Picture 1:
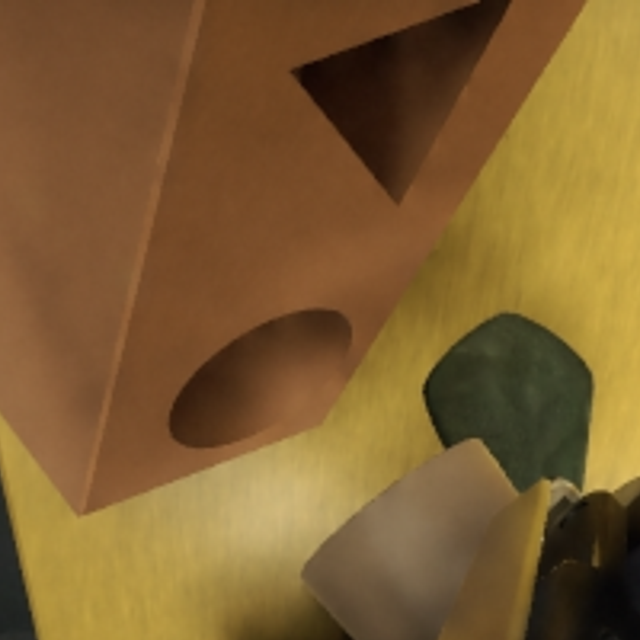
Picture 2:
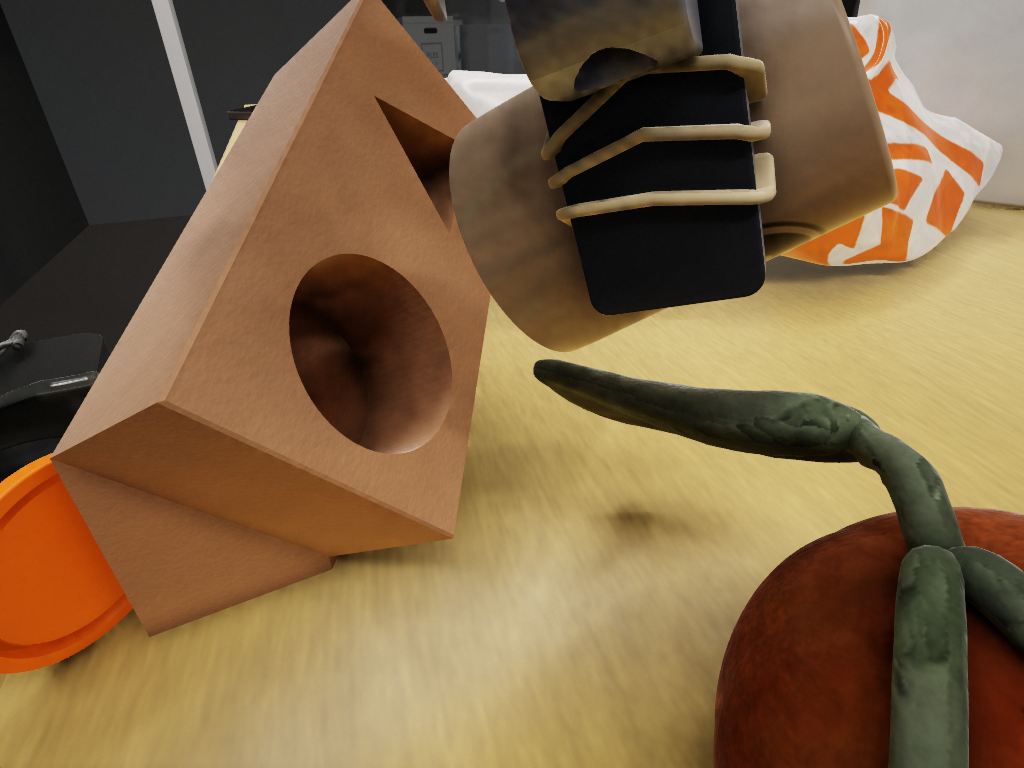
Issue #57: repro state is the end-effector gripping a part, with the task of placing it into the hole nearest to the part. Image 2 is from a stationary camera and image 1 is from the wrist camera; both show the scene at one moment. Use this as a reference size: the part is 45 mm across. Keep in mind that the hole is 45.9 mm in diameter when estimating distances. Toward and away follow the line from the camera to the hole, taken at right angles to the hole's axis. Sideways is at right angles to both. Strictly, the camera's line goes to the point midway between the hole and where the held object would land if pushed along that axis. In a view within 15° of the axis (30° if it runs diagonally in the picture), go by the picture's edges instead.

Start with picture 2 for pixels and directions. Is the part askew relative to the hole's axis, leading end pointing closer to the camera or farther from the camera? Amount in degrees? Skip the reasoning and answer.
Farther, 0.9°

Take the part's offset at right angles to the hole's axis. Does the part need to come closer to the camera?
Yes.

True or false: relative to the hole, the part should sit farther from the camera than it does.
False

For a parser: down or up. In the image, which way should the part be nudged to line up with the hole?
down

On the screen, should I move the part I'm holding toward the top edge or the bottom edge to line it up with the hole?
bottom

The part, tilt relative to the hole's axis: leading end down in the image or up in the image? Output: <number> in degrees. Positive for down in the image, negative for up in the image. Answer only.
1.1
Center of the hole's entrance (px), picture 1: (268,382)
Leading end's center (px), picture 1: (395,508)
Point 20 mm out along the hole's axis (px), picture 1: (323,448)
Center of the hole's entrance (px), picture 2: (382,351)
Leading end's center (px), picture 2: (532,237)
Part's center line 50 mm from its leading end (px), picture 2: (824,87)
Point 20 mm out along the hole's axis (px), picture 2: (448,323)
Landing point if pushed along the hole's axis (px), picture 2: (381,311)
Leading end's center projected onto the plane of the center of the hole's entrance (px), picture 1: (270,357)

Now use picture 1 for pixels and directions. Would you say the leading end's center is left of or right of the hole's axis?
Right

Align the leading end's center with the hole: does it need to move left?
Yes
